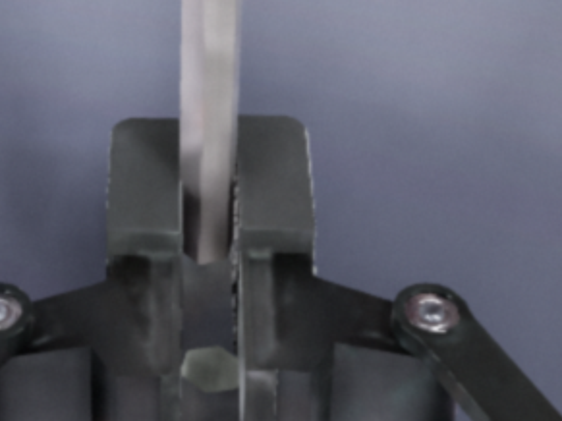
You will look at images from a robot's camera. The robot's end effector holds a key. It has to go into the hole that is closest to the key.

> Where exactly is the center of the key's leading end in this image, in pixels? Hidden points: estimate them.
(205, 244)
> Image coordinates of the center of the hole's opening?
(212, 369)
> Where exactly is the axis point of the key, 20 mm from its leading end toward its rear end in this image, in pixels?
(209, 113)
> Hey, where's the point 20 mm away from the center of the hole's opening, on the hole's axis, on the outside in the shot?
(229, 218)
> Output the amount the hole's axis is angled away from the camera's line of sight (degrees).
48
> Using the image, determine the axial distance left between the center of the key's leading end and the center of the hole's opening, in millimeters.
12.7
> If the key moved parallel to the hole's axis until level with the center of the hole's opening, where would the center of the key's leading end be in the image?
(196, 337)
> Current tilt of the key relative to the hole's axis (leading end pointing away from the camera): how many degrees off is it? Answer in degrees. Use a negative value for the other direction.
12
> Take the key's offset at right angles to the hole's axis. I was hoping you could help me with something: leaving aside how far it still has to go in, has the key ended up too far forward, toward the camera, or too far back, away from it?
back
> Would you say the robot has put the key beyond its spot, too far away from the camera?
Yes
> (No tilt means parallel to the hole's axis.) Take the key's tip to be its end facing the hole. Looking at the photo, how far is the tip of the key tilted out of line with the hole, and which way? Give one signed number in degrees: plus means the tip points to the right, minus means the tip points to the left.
3°
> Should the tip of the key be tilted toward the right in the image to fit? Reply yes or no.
no
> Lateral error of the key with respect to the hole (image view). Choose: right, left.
Left
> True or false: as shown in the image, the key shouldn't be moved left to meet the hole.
True
